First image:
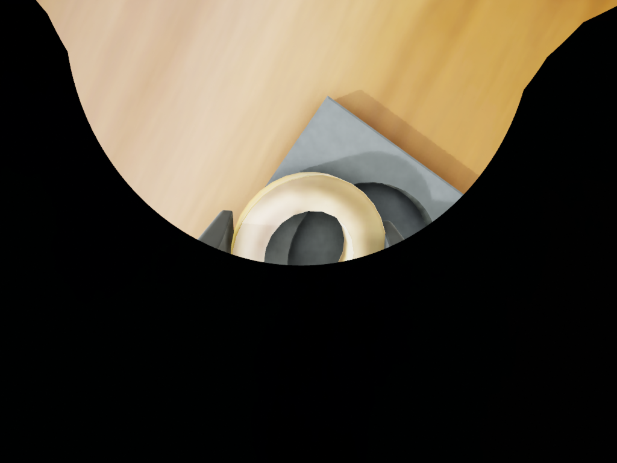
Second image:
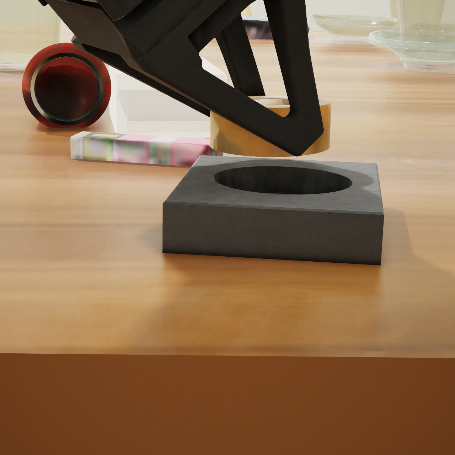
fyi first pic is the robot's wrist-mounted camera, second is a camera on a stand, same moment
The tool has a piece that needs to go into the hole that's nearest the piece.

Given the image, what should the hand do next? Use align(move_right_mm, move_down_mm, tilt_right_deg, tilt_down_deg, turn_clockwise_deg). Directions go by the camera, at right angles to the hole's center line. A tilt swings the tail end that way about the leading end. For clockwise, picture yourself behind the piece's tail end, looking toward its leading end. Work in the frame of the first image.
align(20.0, 5.7, 0, -2, 0)
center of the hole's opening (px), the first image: [362, 258]
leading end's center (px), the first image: [302, 245]
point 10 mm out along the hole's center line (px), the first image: [367, 264]
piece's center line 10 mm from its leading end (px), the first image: [302, 251]
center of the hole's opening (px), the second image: [282, 179]
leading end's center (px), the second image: [269, 146]
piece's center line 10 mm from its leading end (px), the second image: [269, 120]
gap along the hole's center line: 8.6 mm
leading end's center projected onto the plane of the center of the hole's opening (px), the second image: [268, 167]
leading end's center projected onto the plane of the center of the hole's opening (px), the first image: [301, 241]

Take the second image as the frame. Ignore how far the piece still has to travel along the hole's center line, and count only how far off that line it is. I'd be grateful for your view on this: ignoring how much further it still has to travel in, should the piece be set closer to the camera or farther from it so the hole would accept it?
closer

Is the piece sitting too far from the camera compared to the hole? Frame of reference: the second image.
Yes

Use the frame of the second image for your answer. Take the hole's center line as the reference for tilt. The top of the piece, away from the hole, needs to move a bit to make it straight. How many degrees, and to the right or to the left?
2° to the right

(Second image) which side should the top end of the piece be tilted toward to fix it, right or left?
right
